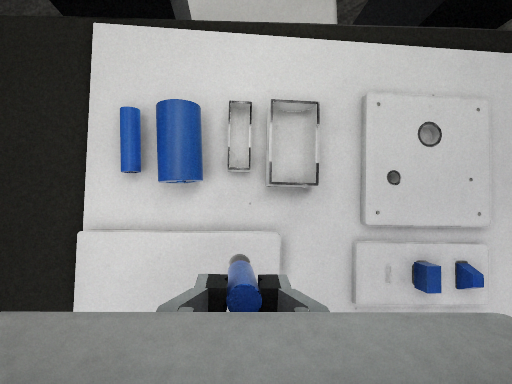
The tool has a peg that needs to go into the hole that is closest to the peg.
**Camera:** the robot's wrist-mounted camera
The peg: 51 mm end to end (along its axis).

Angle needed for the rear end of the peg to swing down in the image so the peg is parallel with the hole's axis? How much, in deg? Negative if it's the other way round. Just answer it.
-1

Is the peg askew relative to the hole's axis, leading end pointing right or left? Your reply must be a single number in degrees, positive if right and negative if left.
0

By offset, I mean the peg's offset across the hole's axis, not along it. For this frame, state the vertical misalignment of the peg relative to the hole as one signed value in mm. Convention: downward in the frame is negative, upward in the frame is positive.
+4.0 mm

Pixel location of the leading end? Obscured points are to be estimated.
[240, 272]

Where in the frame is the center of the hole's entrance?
[239, 265]

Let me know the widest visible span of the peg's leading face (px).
26

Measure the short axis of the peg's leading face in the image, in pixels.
25

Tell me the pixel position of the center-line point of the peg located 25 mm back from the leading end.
[241, 284]

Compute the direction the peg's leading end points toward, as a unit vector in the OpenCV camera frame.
[-0.09, 0.03, 1.00]

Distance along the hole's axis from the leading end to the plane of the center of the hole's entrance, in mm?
Hard to tell when looking along the axis: roughly 28 to 51 mm. A side view would help.

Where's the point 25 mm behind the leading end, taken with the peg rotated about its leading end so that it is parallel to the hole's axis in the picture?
[242, 284]

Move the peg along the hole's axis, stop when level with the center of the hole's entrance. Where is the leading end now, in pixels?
[238, 259]
